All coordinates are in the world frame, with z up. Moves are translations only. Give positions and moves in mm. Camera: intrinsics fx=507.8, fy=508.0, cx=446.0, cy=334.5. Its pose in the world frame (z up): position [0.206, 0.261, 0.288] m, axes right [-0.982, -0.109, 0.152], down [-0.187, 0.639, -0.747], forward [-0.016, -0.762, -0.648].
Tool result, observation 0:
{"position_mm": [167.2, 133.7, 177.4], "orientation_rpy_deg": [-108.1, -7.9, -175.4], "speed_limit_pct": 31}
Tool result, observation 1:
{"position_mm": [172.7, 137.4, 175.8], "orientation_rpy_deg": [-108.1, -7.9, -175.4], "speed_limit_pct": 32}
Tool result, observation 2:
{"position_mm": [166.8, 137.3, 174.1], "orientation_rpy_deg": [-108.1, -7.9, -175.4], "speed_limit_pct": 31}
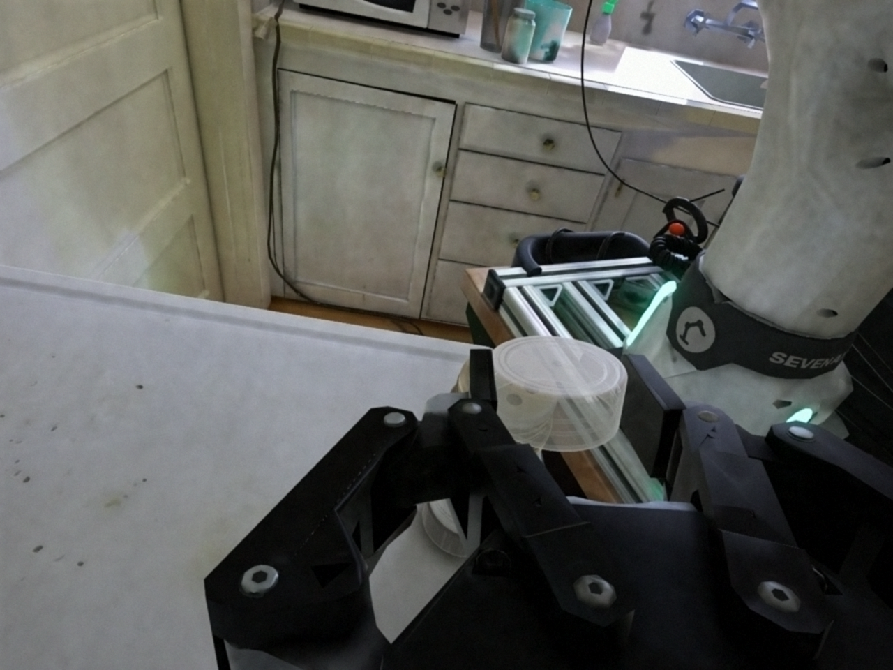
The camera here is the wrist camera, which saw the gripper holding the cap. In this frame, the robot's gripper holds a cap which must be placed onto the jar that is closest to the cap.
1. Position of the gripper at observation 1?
[172.7, 137.4, 175.8]

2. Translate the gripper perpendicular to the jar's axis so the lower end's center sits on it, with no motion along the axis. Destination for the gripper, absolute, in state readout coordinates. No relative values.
[177.1, 110.5, 174.1]
